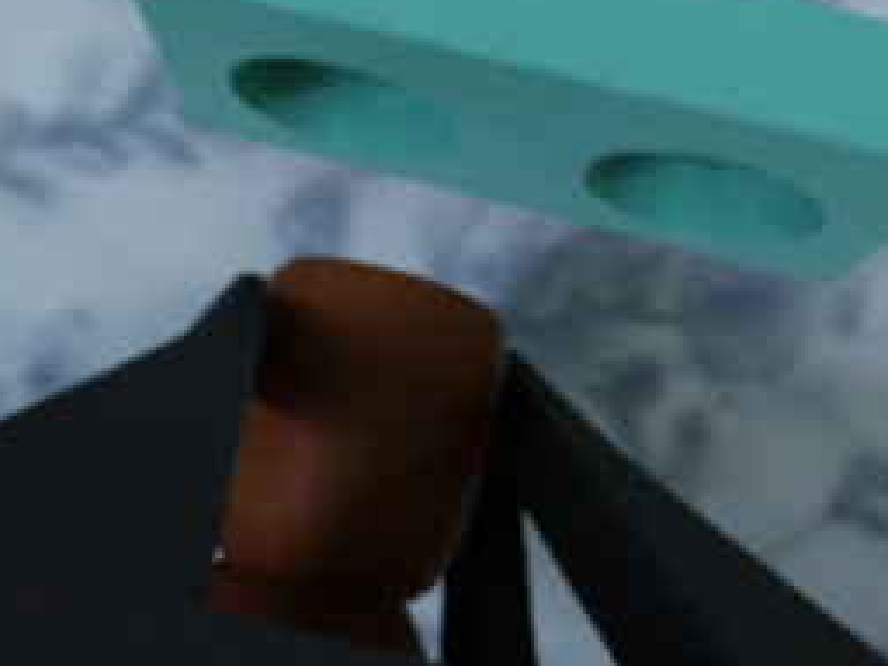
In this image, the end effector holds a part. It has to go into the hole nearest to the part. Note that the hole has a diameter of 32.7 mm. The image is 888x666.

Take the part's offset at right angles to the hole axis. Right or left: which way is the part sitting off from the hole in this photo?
right
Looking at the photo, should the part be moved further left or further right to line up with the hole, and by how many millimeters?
Further left, 13 mm
